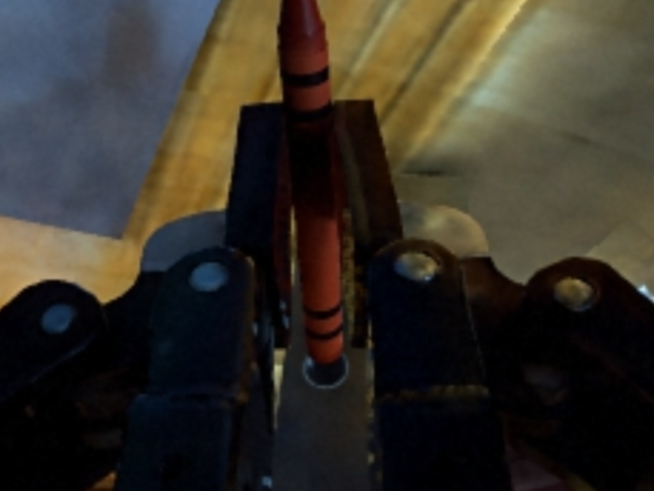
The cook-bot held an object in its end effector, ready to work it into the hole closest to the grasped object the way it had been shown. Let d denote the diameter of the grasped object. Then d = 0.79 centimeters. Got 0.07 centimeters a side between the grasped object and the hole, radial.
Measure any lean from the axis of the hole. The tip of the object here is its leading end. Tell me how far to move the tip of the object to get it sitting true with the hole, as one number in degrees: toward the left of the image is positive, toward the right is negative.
-2°
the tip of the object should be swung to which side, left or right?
right
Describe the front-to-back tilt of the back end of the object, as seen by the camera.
Leaning away from the camera
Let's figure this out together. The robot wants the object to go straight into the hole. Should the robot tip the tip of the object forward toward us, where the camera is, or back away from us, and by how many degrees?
Back away from us, 15 degrees.
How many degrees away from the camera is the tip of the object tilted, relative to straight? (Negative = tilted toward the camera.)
-15°
